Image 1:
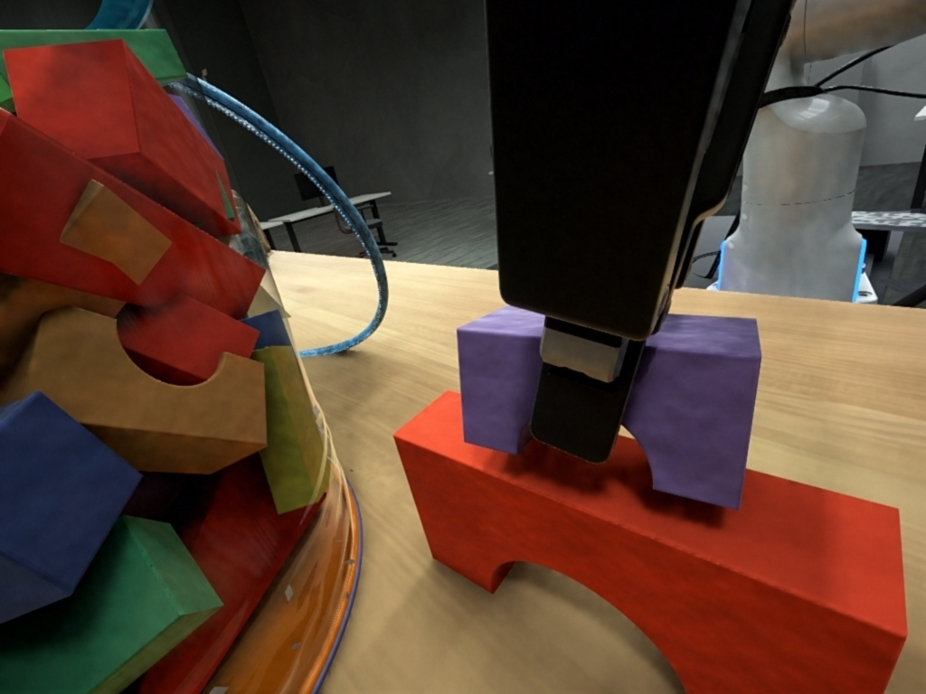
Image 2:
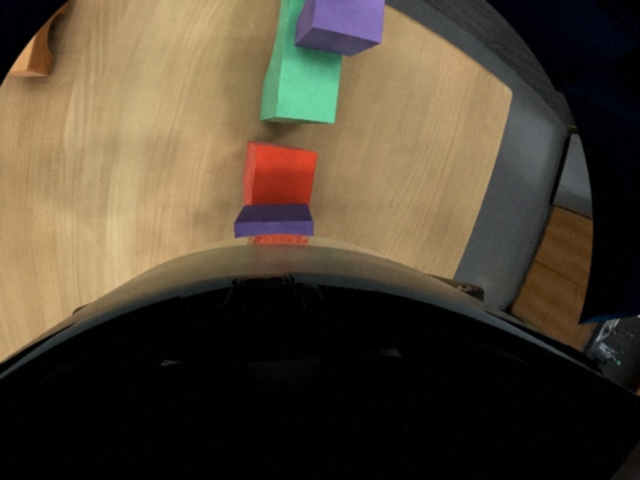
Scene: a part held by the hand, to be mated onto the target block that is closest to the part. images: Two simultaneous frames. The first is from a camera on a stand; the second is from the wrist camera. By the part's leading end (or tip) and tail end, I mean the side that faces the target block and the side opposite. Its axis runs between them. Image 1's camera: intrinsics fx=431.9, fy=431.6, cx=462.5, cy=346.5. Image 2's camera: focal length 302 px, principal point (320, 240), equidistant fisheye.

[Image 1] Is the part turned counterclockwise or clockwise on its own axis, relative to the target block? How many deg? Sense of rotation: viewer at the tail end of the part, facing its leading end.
9° counterclockwise

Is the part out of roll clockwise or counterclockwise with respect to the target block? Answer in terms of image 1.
Counterclockwise

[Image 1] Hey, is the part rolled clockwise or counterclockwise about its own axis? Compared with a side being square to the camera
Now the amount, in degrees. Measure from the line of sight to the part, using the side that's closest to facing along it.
14° clockwise

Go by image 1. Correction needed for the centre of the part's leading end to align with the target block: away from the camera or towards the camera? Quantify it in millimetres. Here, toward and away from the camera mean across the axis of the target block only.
2.6 mm away

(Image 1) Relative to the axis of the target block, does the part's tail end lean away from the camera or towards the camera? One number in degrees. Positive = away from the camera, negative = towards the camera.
10

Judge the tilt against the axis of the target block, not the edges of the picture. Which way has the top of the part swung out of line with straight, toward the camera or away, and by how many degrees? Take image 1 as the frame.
Away from the camera, 10°

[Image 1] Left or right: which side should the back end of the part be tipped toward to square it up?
Left

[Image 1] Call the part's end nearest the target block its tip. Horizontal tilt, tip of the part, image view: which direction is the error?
Left

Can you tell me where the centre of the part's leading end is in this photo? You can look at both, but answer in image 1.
(597, 441)

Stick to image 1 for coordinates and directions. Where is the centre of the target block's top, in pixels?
(583, 462)

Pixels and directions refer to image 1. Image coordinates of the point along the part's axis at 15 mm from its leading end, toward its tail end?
(598, 396)

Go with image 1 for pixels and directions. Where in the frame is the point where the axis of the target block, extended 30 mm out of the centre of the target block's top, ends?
(575, 384)

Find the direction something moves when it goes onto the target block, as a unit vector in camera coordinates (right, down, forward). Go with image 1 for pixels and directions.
[0.19, 0.89, 0.42]

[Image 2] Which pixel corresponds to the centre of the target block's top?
(273, 264)

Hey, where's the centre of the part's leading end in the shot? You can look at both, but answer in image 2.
(277, 263)

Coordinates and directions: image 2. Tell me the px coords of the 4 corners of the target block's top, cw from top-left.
(257, 144), (318, 152), (288, 351), (240, 352)

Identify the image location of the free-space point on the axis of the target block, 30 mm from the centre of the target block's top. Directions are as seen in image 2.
(282, 286)

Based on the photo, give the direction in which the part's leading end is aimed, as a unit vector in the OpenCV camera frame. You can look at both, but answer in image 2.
[-0.11, -0.33, 0.94]

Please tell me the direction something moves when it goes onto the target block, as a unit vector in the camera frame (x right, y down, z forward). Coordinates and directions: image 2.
[-0.31, -0.35, 0.89]

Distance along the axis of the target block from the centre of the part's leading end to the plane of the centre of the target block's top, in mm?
10.4 mm

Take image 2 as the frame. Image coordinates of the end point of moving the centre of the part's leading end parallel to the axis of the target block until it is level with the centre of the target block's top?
(274, 256)

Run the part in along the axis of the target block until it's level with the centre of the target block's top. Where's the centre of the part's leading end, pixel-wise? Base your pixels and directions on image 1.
(598, 467)

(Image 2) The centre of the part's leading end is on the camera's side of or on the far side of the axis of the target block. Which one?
Camera's side

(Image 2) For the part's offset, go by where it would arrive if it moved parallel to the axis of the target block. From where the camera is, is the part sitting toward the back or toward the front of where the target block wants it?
front

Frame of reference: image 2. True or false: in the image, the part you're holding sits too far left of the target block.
False
